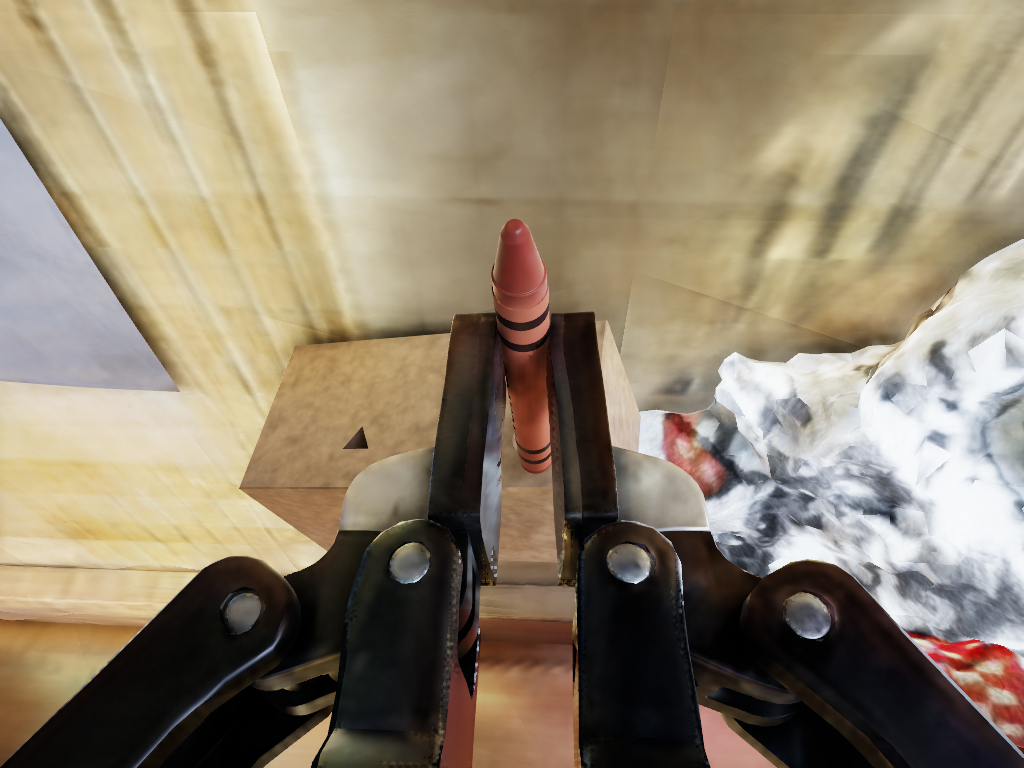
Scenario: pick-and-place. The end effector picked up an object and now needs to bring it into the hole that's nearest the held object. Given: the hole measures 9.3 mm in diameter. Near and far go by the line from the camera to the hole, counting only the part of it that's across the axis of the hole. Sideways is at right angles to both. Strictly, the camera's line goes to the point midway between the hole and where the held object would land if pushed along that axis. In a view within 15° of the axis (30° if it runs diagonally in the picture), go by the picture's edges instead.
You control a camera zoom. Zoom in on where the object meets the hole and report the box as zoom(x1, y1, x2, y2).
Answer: zoom(450, 380, 650, 580)
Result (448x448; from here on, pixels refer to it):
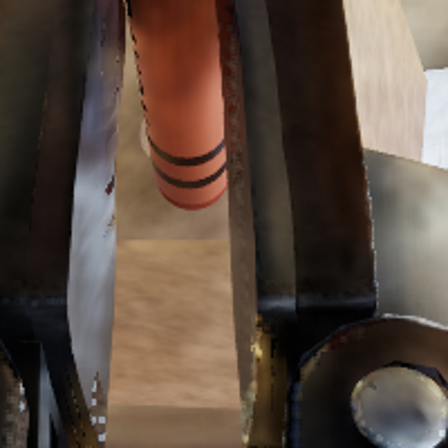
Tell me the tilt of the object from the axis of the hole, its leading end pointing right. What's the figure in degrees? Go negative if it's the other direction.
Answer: -9
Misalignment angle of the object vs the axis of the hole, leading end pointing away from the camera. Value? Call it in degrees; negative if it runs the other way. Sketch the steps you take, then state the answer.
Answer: Leading end at (192, 177)
30 mm back along its center line: (182, 61)
If it were straight, that would be at (93, 18)
The difference has a component of 72.6 px toward the camera
At about 8.96 px/mm, that's 72.6 / 8.96 = 8.1 mm
Its tail end leans asin(8.1 / 30) = 16° that way, so its leading end points away from the camera
So: +16
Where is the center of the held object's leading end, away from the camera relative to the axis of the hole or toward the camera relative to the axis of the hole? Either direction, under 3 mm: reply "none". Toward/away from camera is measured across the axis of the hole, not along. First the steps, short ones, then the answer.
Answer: Leading end at (192, 177), hole at (181, 127)
Gap along the axis ≈ 3.5 mm
Pushed straight in, it lands at (202, 192)
Its miss has a component of 66.9 px toward the camera
Scale that way ≈ 7.83 px/mm
Offset = 66.9 / 7.83 = 8.5 mm
So: toward
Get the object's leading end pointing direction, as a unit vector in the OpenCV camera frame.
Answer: [0.06, 0.43, 0.90]
